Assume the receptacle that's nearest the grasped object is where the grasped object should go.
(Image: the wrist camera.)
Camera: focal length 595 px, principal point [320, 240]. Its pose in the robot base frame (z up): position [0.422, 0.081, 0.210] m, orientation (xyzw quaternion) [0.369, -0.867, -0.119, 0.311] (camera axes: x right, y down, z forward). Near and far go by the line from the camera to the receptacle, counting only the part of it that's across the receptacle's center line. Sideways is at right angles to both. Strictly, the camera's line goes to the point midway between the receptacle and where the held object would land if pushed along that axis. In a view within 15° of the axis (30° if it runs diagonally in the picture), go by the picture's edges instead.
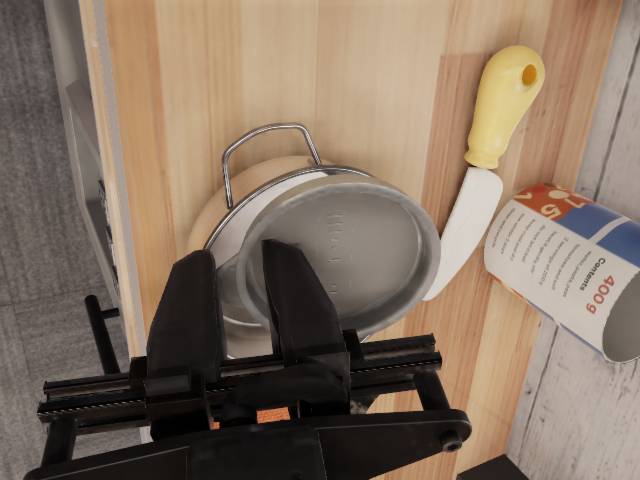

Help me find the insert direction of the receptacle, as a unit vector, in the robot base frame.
[0.00, 0.00, -1.00]

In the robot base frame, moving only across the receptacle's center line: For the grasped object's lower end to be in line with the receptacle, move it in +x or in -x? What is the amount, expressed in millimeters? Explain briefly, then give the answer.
Move right ≈ -12.8 mm, along [-0.02, -1.00, 0.00]
Move away from the camera ≈ 31.7 mm, along [-1.00, 0.02, 0.00]
x: -12.8 × -0.02 + 31.7 × -1.0 = -31.4 mm
Final answer: 31.4 mm -x

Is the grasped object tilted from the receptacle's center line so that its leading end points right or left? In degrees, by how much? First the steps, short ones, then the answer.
Leading end at [335, 255]
10 mm back along its center line: [341, 275]
If it were straight, that would be at [350, 270]
The difference has a component of 10.9 px left
At about 3.27 px/mm, that's 10.9 / 3.27 = 3.3 mm
Its rear end leans asin(3.3 / 10) = 19° that way, so its leading end points right
Final answer: 19° right

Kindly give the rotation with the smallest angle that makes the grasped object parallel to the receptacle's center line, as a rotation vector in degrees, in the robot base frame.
[19, -4, 0]

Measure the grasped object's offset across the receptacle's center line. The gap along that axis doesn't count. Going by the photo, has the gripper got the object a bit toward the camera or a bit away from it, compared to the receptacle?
A bit toward the camera, 31.7 mm.

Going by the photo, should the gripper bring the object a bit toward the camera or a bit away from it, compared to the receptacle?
A bit away from the camera, 31.7 mm.

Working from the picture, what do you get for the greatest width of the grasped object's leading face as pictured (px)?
191

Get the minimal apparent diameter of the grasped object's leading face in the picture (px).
145

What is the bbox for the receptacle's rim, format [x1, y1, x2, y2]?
[196, 172, 408, 376]

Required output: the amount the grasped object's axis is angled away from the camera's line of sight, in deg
41

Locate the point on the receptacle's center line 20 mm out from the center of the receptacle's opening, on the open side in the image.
[334, 308]

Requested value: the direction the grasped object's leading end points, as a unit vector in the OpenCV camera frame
[-0.15, -0.61, 0.78]

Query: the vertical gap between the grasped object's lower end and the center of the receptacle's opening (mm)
35.0

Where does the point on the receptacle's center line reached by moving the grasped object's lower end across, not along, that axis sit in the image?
[354, 331]

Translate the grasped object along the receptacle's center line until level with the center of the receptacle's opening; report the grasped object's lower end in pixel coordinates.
[290, 211]
